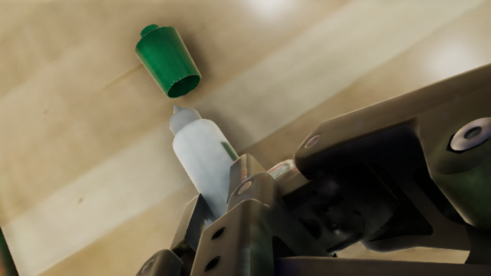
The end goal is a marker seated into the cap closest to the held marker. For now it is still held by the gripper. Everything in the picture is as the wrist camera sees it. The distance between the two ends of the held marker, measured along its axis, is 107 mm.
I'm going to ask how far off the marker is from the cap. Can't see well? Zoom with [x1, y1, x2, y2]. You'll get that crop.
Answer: [100, 30, 270, 200]
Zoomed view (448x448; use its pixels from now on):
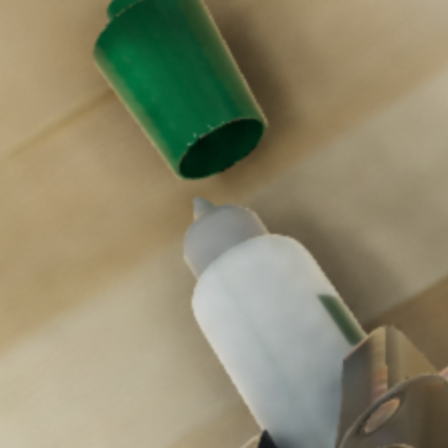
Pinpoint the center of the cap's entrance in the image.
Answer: (221, 148)
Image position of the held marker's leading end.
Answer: (196, 199)
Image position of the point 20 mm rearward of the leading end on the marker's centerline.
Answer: (263, 302)
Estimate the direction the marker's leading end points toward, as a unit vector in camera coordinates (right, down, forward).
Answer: [-0.52, -0.72, 0.47]
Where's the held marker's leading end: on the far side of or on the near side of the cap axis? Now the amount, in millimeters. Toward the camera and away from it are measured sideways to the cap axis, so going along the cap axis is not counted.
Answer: Far side, 0.3 mm
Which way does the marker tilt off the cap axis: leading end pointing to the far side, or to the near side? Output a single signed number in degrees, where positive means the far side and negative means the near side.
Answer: +13.8
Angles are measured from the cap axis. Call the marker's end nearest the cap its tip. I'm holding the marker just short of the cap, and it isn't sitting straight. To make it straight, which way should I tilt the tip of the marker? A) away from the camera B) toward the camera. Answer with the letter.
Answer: B
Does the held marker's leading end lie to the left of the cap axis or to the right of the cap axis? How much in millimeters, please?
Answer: Left, 6.7 mm
